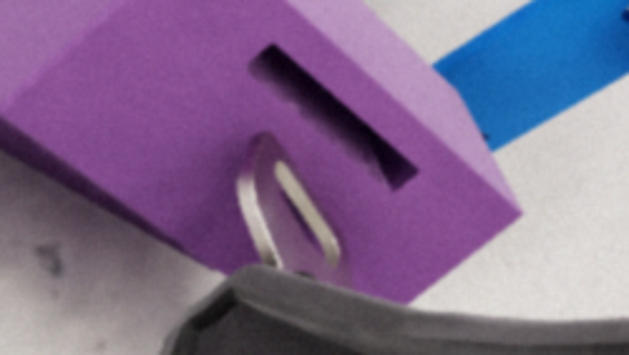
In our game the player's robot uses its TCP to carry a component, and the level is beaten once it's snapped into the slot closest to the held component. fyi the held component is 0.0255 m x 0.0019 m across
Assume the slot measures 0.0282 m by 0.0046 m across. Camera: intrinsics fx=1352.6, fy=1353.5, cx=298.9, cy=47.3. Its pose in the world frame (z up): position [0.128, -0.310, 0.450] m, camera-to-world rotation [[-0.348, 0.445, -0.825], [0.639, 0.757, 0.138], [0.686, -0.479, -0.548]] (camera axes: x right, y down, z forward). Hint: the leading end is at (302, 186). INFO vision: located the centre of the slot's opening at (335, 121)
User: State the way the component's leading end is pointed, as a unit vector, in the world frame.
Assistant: [-0.94, -0.29, -0.17]
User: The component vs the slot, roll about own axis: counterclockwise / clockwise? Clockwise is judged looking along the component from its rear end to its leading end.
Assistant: Clockwise
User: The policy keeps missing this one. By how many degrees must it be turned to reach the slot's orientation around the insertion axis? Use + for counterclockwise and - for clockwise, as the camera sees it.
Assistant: 12.3°
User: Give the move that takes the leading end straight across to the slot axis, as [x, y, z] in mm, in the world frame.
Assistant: [-1.7, -3.3, 8.3]
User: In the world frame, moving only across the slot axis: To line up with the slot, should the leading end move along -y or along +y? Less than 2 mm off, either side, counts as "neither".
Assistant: -y
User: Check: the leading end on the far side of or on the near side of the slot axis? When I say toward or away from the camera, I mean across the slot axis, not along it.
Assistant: Far side
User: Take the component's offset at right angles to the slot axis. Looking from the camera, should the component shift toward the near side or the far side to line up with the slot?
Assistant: Near side
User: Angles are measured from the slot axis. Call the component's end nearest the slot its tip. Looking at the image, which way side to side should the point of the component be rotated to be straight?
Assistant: Left
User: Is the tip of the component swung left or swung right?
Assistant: It's swung right.
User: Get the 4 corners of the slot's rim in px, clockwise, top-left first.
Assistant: (242, 67), (272, 41), (420, 171), (392, 193)
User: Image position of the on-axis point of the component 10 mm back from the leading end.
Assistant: (300, 243)
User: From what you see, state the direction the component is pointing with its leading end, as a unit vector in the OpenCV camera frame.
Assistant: [0.02, -0.56, 0.83]
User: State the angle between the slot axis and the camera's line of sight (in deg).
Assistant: 38.5 degrees
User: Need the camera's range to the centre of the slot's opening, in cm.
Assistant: 15.9 cm
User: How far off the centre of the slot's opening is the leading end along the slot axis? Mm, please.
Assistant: 1.3 mm
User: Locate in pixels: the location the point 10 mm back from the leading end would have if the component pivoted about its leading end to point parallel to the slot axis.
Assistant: (321, 241)
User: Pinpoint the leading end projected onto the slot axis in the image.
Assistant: (338, 127)
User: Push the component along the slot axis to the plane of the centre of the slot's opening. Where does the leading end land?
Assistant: (299, 180)
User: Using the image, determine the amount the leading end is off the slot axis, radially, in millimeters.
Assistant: 9.1 mm
